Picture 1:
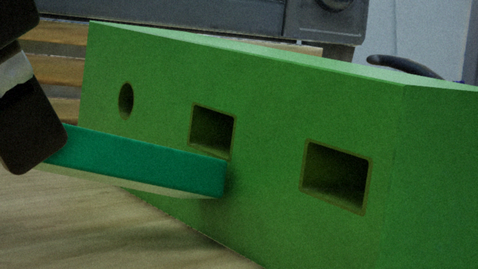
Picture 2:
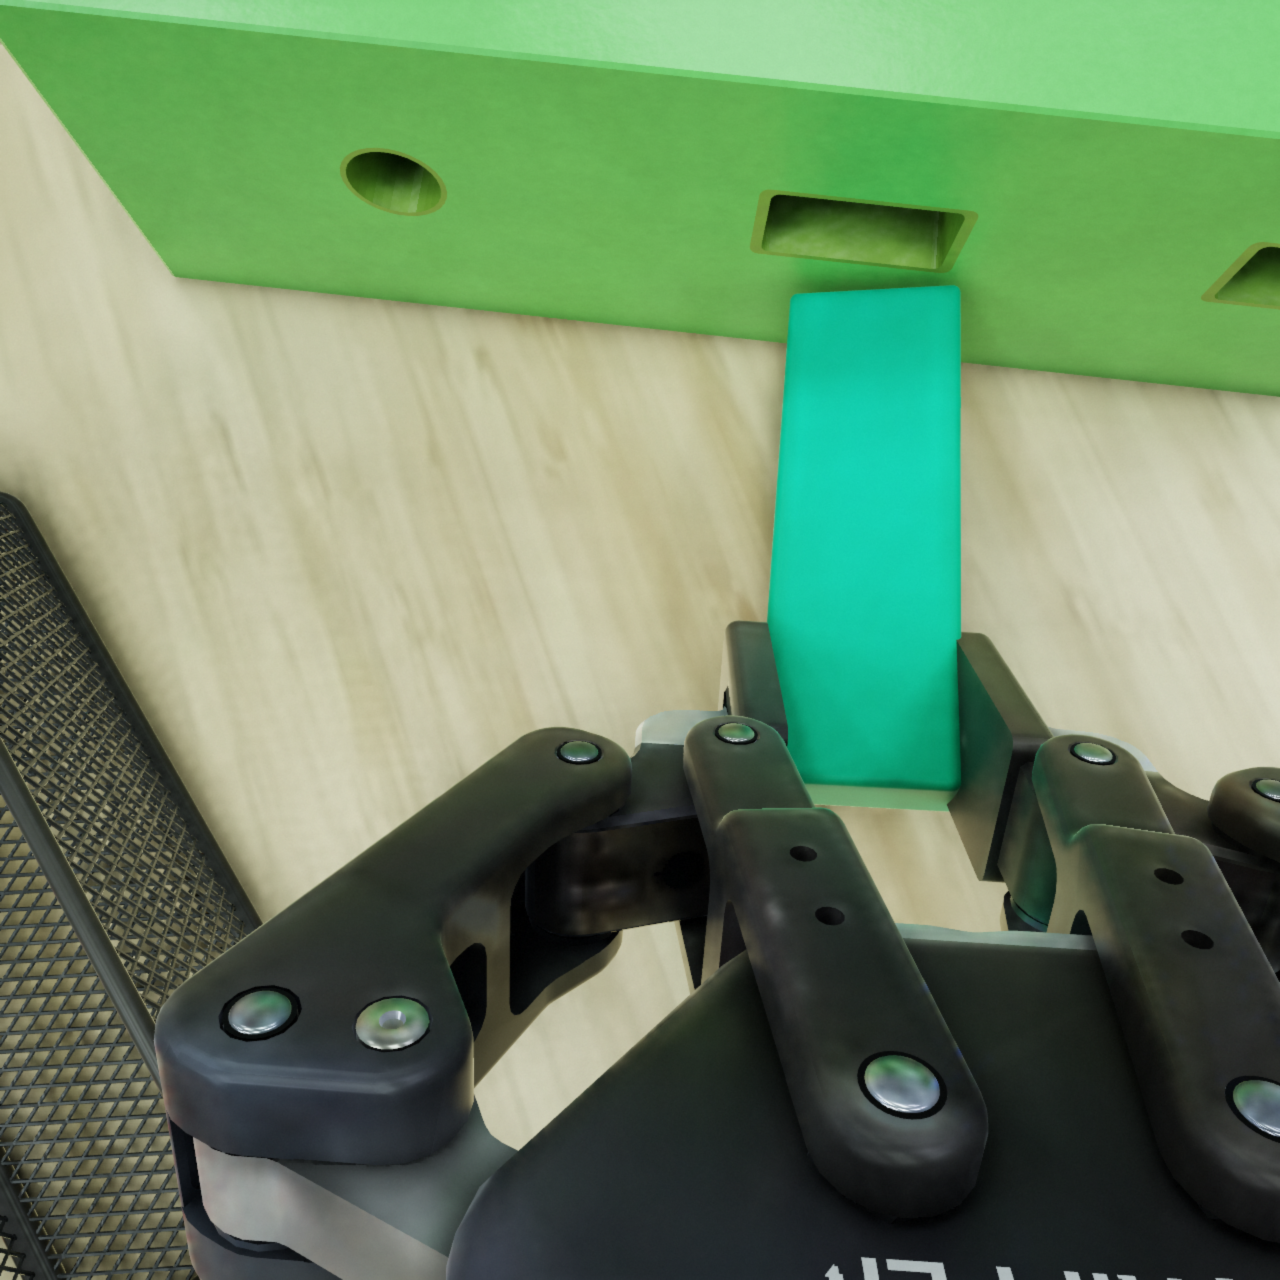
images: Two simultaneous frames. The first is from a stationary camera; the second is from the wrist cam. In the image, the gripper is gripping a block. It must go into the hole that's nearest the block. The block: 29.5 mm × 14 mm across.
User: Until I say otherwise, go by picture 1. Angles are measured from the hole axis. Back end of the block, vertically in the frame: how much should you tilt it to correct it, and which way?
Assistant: 9°, down
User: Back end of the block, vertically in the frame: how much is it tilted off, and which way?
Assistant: 9°, up
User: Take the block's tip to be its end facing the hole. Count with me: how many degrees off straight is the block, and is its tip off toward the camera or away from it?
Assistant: 2 degrees, away from the camera.
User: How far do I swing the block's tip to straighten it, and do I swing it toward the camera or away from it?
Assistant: 2°, toward the camera
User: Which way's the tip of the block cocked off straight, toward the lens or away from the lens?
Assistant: Away
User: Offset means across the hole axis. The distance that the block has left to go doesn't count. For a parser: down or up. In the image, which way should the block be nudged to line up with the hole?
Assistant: up
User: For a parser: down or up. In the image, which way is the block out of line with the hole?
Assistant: down
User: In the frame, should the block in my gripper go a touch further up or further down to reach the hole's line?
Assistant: up
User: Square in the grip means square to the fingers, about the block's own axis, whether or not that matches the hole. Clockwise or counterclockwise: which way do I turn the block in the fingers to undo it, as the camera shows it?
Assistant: clockwise
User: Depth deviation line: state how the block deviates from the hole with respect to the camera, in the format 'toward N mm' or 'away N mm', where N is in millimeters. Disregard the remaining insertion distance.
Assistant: toward 3.4 mm
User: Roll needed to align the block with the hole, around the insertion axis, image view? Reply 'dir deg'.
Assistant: cw 14
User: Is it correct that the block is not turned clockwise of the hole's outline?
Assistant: Yes
